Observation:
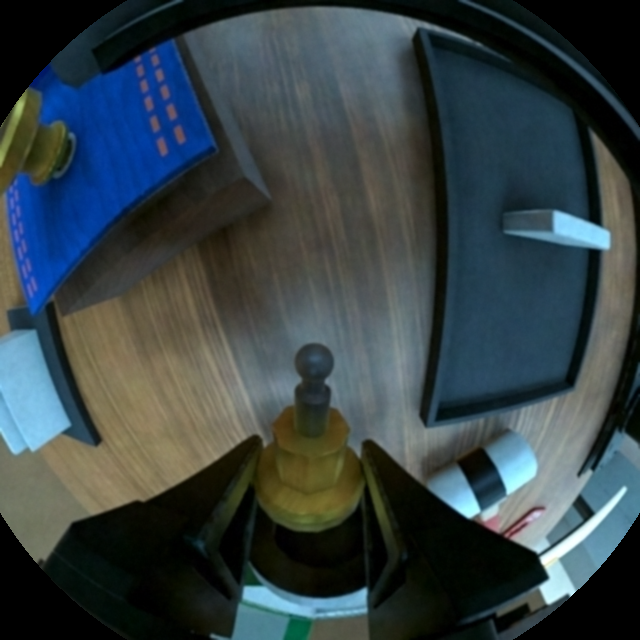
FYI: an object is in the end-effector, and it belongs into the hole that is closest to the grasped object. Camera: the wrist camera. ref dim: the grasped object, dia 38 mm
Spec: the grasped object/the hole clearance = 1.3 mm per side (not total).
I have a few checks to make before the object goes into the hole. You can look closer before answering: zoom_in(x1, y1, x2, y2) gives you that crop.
zoom_in(130, 200, 520, 590)
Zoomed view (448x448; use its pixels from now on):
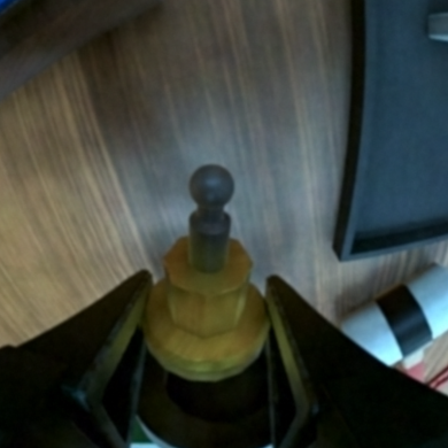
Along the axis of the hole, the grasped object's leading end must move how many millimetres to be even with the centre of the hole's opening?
27 mm
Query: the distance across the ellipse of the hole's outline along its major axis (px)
112 px
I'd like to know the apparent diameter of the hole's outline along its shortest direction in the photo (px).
88 px
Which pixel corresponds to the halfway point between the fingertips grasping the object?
(207, 288)
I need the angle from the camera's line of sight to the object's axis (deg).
28.3°
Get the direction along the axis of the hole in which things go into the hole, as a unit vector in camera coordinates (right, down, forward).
[-0.04, 0.96, 0.28]
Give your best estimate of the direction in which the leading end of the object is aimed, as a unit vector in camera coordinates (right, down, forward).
[-0.05, 0.90, 0.42]
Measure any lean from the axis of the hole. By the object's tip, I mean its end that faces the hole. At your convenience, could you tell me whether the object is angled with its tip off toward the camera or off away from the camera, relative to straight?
Away
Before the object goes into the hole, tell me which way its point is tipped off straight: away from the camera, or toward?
Away
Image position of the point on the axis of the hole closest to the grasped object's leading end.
(223, 337)
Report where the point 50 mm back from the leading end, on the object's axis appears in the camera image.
(210, 208)
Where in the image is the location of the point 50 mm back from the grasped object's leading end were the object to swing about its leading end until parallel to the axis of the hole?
(209, 190)
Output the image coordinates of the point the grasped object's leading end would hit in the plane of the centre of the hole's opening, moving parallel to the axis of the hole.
(204, 365)
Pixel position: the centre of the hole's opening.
(219, 374)
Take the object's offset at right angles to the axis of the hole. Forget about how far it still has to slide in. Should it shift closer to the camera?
Yes
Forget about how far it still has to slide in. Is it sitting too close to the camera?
No
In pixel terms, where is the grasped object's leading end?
(205, 326)
